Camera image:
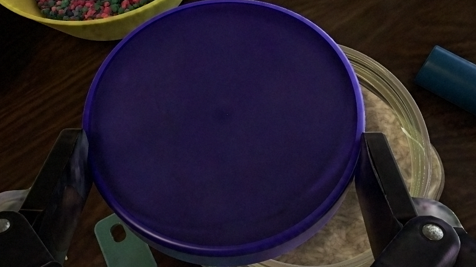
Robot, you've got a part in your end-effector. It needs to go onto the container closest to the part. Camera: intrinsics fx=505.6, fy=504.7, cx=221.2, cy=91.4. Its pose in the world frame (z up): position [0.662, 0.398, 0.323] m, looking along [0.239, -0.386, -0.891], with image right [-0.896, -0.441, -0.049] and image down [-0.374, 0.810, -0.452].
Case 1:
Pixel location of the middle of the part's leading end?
[225, 127]

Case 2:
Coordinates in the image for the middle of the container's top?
[306, 142]

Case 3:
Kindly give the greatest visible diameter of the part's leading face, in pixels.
267 px

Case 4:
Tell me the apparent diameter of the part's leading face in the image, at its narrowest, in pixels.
245 px

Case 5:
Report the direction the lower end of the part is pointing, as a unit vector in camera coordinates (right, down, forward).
[0.07, 0.47, 0.88]

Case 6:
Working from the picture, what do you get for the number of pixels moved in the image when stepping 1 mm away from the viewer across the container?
2.6

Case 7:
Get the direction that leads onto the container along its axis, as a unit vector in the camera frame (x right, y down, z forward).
[0.05, 0.45, 0.89]

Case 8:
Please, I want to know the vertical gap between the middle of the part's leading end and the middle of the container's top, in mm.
4 mm

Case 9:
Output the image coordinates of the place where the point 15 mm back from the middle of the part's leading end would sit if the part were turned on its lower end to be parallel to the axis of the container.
[223, 110]

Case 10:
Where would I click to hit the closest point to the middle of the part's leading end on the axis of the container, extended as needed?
[307, 137]

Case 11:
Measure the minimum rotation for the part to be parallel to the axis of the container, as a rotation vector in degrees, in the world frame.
[0, -2, 0]

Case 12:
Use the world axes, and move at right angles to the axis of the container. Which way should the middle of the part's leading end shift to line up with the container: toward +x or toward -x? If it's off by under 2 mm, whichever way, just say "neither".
-x

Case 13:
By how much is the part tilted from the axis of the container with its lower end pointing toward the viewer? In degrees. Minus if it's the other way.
1

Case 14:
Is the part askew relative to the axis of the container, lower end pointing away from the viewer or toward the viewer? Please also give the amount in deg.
toward, 1°

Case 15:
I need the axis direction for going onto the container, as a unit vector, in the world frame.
[0.00, 0.00, -1.00]

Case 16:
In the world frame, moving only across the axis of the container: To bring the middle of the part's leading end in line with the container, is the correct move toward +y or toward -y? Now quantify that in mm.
-y, 9 mm

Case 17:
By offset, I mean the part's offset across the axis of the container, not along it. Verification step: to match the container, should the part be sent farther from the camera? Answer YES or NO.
NO

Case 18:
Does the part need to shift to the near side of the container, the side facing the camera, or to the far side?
near
